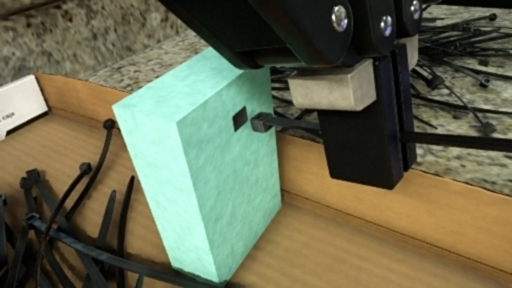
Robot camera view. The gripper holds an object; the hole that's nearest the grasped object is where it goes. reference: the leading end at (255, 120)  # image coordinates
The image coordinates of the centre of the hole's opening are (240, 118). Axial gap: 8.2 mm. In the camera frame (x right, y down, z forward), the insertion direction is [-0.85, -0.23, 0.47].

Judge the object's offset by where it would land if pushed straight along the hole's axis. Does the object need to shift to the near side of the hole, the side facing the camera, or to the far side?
far
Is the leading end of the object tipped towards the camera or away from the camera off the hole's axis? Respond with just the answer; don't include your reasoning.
Away
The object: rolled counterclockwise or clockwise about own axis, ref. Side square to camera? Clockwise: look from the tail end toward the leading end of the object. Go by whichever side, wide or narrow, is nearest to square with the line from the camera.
Counterclockwise
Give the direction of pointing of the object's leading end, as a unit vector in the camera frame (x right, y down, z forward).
[-0.73, -0.14, 0.67]
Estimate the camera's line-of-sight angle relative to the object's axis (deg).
47 deg
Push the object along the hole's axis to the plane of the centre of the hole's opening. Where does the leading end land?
(237, 116)
